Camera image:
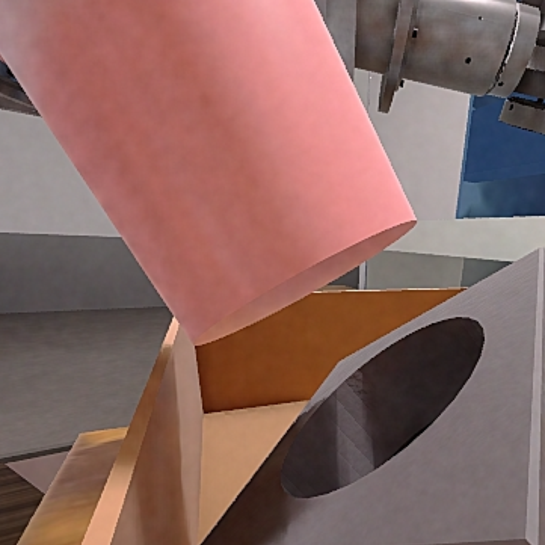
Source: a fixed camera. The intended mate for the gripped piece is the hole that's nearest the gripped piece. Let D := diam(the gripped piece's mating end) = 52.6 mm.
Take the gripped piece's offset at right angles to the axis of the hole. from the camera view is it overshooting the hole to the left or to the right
to the right
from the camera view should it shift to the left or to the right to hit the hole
to the left
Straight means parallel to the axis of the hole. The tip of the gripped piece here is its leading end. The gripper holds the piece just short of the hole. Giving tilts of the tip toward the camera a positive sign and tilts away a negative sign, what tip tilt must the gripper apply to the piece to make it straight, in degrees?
-4.3°
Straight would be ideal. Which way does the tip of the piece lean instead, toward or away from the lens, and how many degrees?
Toward the lens, 4.3°
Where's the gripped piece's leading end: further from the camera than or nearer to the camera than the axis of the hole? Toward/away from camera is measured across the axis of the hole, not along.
Further
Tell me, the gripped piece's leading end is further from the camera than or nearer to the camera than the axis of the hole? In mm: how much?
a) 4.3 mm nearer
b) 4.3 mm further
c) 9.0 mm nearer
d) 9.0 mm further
b
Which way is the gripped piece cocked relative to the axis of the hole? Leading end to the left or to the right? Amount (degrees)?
Left, 10.7°
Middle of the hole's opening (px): [374, 395]
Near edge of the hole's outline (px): [409, 444]
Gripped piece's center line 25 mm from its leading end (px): [246, 175]
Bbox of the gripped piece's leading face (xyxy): [193, 220, 417, 345]
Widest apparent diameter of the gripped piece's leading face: 255 px
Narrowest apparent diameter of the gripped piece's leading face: 23 px
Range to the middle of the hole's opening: 8.0 cm
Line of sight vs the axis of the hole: 70.6°
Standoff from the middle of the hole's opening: 27.1 mm
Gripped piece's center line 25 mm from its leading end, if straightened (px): [225, 185]
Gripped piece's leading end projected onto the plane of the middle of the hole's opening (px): [384, 378]
